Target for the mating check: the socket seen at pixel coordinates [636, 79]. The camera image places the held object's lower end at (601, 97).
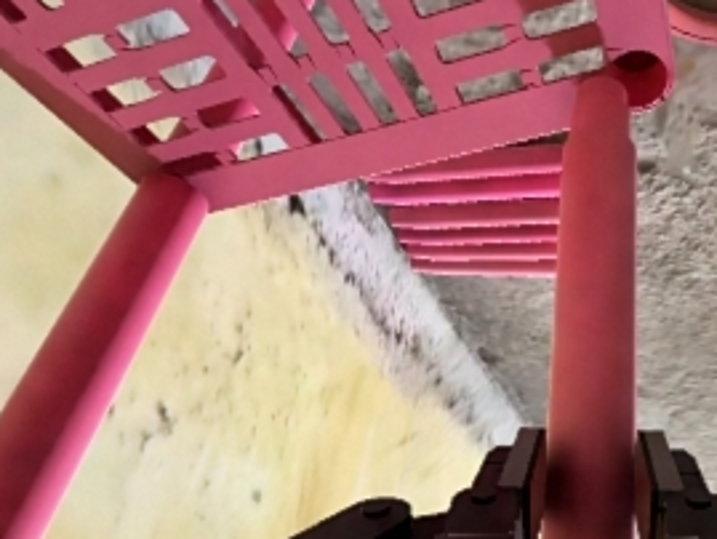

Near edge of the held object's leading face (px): (600, 75)
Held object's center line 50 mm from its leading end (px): (597, 219)
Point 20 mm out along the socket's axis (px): (638, 116)
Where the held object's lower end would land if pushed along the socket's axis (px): (601, 88)
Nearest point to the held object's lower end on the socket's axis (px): (637, 88)

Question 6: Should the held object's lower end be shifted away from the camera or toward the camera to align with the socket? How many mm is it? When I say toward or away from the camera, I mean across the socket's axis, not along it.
Toward, 2.8 mm

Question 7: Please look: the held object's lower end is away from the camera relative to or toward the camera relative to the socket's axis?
Away

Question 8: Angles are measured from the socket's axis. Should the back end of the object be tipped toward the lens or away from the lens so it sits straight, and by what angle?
Toward the lens, 11.4°

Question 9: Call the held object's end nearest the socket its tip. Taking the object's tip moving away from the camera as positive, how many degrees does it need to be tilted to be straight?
11.4°

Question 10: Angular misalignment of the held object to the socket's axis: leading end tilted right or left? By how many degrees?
Right, 1.0°

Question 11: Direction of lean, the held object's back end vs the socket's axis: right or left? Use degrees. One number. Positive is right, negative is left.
-1.0

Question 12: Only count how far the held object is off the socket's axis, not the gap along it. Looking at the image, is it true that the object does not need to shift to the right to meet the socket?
No
